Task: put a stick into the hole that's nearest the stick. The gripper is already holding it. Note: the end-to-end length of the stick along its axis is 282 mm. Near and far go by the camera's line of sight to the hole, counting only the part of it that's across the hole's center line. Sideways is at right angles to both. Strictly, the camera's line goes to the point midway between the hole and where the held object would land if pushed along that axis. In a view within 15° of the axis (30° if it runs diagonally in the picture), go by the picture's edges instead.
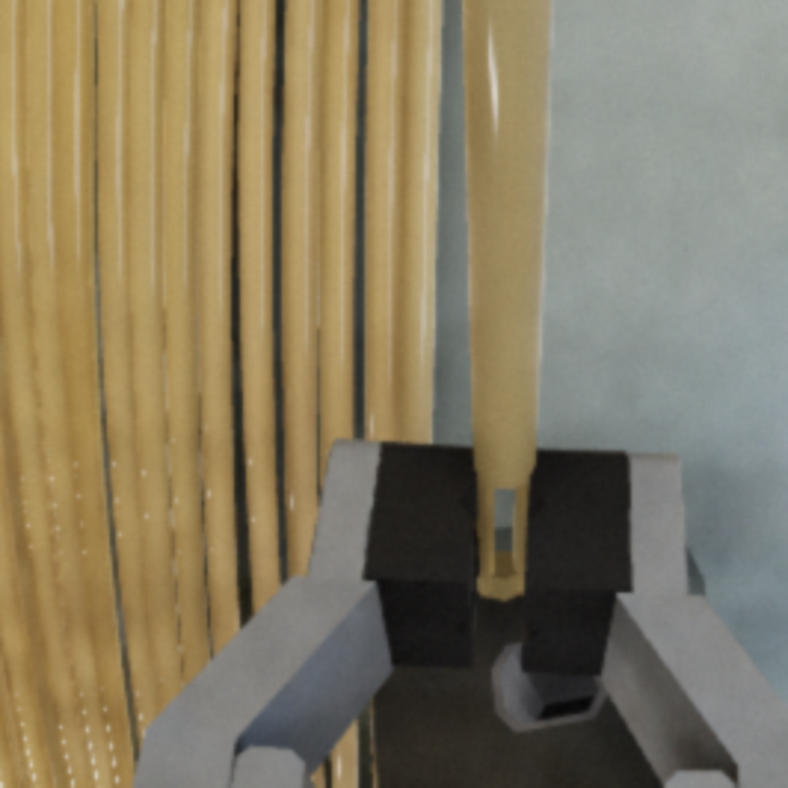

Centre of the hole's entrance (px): [549, 681]
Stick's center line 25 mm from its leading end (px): [504, 444]
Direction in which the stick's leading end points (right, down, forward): [0.00, 0.71, 0.71]
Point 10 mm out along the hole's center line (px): [532, 652]
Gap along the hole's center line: 15.4 mm
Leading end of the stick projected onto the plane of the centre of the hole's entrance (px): [530, 636]

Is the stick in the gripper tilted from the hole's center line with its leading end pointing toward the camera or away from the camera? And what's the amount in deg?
1 degree toward

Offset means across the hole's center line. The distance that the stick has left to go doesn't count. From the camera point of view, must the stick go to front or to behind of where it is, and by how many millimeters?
To front, 6.5 mm

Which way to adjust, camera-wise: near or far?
Near.

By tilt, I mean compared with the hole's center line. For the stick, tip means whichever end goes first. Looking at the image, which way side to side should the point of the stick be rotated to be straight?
Right

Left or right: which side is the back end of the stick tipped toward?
Right
